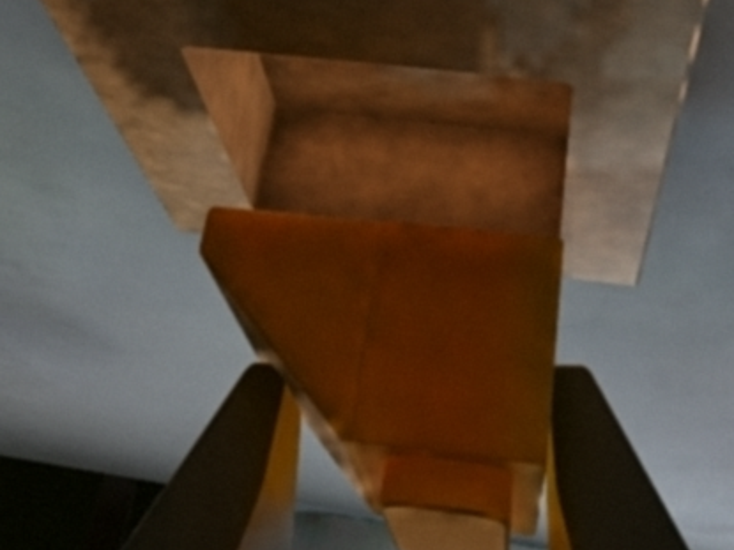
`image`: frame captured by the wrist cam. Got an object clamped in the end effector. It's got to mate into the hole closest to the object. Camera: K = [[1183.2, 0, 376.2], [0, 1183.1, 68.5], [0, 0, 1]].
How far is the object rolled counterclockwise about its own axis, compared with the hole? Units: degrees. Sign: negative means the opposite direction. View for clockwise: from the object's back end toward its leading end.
-1

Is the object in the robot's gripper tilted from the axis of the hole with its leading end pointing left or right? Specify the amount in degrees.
left, 1°

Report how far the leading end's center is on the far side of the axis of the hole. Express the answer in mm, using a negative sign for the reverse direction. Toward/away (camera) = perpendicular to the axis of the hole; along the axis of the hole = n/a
3.0

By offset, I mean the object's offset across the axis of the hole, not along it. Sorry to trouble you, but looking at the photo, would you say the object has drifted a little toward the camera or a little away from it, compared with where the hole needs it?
away

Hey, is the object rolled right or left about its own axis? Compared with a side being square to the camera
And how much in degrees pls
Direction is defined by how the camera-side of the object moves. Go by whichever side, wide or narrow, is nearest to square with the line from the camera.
left, 7°

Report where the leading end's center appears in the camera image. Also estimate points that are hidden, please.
(395, 284)

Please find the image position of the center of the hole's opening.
(388, 155)

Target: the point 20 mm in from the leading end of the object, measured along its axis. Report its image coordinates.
(365, 492)

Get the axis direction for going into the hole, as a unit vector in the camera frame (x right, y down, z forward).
[0.17, -0.85, 0.50]

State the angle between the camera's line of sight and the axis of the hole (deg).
64°

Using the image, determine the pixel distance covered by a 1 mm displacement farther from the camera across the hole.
4.3

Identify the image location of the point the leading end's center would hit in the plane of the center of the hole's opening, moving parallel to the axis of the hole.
(413, 173)

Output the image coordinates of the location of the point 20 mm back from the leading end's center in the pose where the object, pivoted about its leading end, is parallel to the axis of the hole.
(360, 491)
